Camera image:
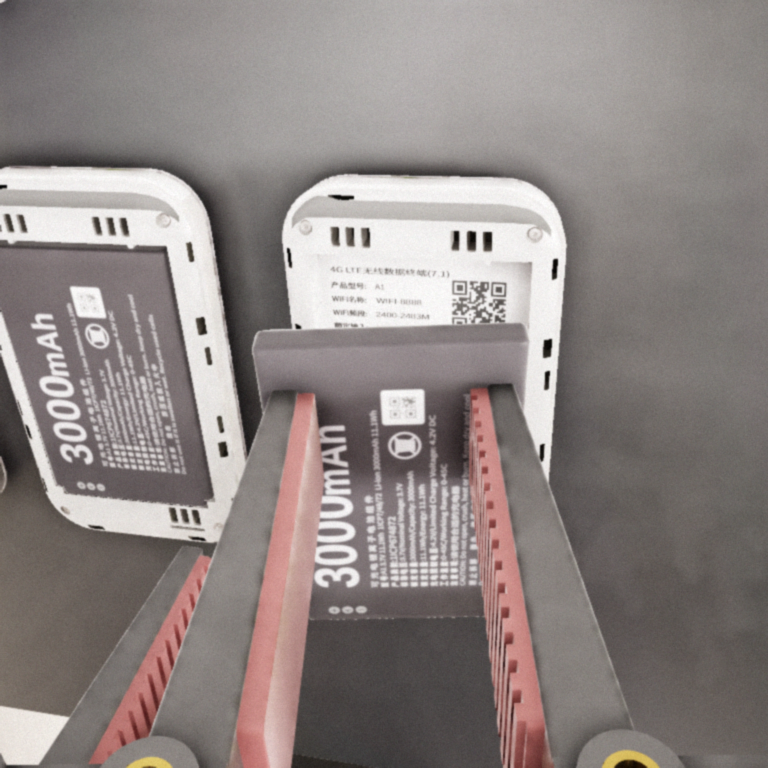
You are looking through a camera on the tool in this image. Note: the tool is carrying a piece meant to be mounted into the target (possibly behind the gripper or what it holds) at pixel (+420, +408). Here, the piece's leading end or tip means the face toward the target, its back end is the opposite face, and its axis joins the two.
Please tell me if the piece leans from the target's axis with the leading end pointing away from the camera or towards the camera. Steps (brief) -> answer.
Leading end at (396, 478)
10 mm back along its center line: (397, 513)
If it were straight, that would be at (387, 509)
The difference has a component of 2.1 px away from the camera
At about 3.82 px/mm, that's 2.1 / 3.82 = 0.5 mm
Its back end leans asin(0.5 / 10) = 3° that way, so its leading end points towards the camera
=> towards

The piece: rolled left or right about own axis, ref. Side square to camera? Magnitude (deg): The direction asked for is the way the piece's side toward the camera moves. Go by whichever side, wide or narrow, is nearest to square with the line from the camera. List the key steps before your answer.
Across its leading end, its midline runs from (280, 481) to (514, 475)
Square to the camera, that would run from (279, 479) to (514, 477)
So it's rolled about 1° left
=> 1° left

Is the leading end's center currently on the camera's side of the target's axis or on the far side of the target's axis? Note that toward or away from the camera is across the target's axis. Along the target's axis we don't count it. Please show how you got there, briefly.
Leading end at (396, 478), target at (420, 408)
Gap along the axis ≈ 31.5 mm
Pushed straight in, it lands at (421, 398)
Its miss has a component of 9.6 px towards the camera
Scale that way ≈ 3.45 px/mm
Offset = 9.6 / 3.45 = 2.8 mm
=> camera's side
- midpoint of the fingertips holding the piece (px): (394, 441)
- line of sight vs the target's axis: 34°
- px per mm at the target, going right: 4.1
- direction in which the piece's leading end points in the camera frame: [0.01, -0.61, 0.80]
